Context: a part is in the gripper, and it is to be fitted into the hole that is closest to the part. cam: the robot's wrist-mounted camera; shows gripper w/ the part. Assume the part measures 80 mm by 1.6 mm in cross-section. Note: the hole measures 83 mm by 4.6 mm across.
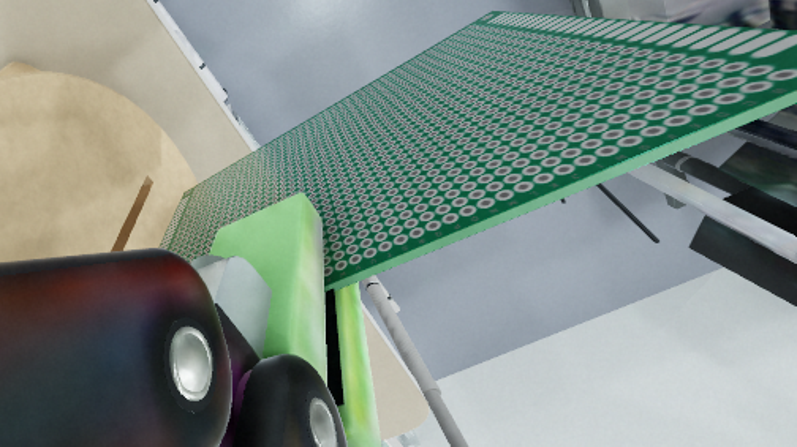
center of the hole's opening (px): [110, 264]
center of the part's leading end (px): [155, 258]
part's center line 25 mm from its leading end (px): [221, 223]
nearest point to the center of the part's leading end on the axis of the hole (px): [154, 253]
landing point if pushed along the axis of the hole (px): [111, 269]

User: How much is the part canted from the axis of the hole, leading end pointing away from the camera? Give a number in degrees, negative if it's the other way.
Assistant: -5

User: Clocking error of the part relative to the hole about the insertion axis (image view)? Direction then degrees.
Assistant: CW 13 deg

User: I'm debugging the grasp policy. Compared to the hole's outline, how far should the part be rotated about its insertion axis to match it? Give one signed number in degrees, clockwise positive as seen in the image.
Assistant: -13°

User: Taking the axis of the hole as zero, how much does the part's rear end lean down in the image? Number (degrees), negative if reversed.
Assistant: -11

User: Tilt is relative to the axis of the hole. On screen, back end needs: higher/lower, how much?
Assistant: Lower, 11°
